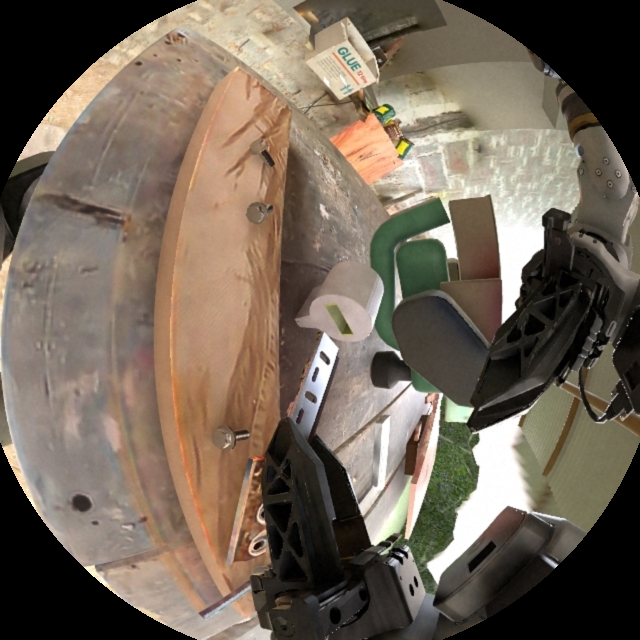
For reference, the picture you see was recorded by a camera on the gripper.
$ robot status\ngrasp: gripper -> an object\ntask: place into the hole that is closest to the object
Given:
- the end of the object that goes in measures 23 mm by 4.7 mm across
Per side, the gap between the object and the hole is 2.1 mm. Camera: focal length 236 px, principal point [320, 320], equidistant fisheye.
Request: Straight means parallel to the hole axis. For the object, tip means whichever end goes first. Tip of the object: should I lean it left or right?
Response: Right.
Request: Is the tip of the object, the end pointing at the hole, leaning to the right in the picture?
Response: No
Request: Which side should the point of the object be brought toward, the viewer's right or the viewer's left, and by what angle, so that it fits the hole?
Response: The viewer's right, 5°
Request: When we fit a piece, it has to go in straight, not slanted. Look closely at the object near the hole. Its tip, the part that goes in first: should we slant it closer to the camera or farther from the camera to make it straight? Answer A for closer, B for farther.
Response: B
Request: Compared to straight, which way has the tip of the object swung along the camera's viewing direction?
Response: Toward the camera
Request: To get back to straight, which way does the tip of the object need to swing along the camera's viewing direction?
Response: Away from the camera
